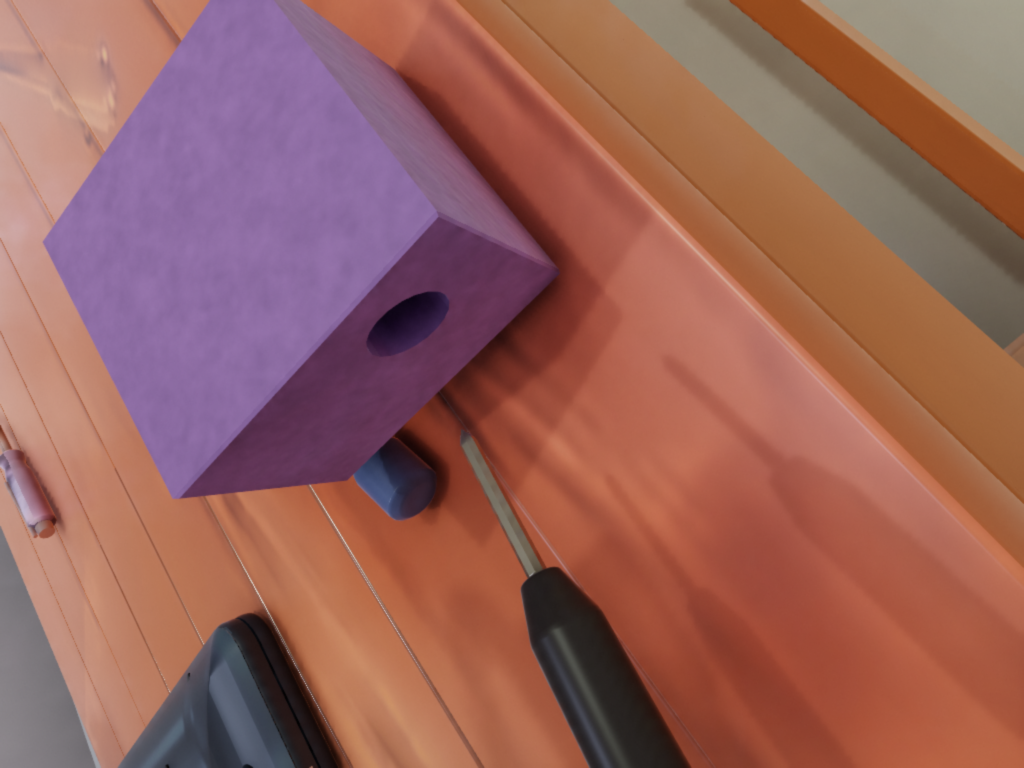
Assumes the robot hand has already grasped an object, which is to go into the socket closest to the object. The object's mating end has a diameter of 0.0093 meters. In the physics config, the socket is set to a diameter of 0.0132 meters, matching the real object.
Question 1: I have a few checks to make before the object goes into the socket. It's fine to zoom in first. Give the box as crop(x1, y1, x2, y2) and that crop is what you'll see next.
crop(210, 240, 660, 690)
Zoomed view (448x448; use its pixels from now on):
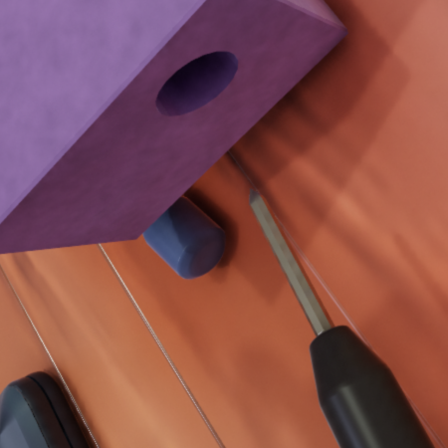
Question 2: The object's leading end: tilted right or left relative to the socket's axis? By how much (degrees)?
right, 6°
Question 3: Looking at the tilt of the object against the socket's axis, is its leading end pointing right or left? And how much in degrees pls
right, 6°
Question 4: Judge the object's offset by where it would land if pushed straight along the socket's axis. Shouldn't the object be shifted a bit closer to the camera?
Yes
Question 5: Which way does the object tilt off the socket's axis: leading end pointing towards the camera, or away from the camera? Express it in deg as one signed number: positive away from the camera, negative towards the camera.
9
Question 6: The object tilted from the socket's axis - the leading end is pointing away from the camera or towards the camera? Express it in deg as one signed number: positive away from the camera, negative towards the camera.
9
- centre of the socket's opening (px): (197,84)
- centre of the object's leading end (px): (249,187)
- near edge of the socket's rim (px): (184,64)
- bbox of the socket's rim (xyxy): [156, 51, 238, 116]
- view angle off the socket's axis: 63°
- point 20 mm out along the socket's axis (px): (277,197)
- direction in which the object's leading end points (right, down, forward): [-0.45, -0.76, 0.48]
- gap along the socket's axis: 16.0 mm
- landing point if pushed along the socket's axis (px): (188,99)
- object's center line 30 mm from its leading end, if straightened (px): (384,382)
